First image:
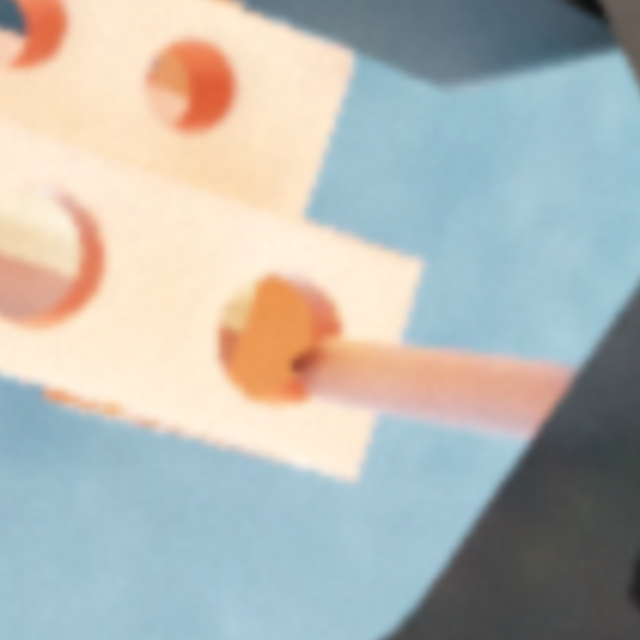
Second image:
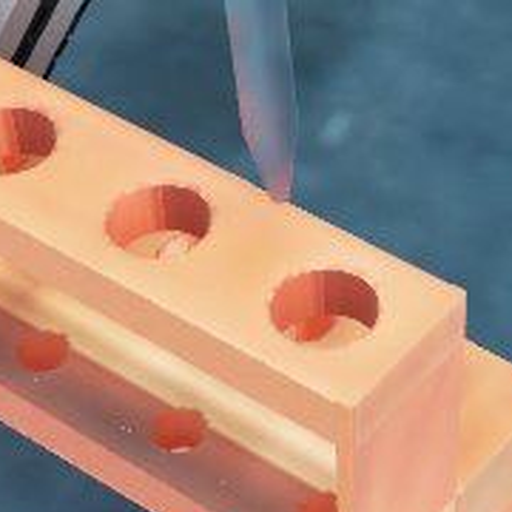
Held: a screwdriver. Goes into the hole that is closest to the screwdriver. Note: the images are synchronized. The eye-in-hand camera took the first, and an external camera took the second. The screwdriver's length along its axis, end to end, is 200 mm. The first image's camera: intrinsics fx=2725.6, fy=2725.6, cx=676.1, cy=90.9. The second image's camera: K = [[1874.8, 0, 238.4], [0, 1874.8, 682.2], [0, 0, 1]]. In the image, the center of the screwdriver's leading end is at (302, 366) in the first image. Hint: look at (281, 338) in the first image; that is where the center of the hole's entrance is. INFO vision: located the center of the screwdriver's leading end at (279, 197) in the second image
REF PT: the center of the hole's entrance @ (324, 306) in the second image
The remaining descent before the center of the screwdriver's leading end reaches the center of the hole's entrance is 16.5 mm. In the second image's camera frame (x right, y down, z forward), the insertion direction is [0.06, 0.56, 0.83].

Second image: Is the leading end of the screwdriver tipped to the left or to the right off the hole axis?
Right
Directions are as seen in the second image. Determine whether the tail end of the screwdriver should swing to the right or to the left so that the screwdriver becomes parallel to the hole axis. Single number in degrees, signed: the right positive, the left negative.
+3
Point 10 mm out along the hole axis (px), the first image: (320, 343)
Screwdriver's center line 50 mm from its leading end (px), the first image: (511, 397)
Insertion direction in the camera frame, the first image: [-0.49, 0.03, 0.87]
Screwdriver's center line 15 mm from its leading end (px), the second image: (265, 80)
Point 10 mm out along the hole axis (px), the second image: (322, 241)
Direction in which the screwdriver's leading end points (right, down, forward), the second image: [0.12, 0.58, 0.80]
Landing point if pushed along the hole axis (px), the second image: (286, 308)
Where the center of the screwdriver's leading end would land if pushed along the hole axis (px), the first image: (239, 355)
